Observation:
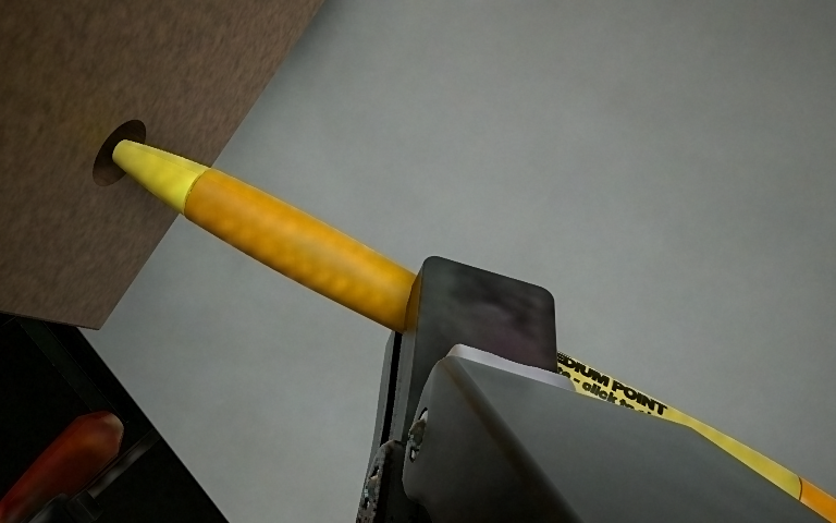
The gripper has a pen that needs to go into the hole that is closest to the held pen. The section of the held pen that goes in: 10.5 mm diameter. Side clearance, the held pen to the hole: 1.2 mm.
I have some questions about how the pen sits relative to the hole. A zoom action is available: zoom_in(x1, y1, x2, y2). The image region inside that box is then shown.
zoom_in(20, 10, 340, 330)
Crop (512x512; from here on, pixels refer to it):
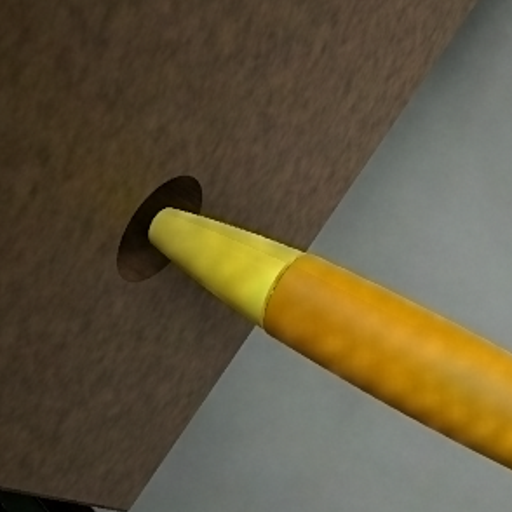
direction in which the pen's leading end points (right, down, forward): [-0.88, -0.47, 0.09]

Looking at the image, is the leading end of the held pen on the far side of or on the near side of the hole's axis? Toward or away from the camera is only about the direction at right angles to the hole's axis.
near side

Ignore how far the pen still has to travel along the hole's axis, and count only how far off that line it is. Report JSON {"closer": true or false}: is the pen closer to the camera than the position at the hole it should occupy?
{"closer": true}

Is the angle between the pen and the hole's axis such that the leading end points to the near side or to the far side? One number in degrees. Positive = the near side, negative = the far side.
1

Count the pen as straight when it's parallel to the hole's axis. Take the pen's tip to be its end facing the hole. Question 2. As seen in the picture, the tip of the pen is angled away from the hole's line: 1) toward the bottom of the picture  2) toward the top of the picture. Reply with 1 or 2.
1

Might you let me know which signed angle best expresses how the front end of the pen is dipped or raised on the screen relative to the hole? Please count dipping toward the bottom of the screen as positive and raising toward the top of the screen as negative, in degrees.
+4°
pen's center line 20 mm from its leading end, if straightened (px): (316, 324)
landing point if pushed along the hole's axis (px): (156, 222)
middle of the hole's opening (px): (160, 229)
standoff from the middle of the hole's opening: 0.4 mm
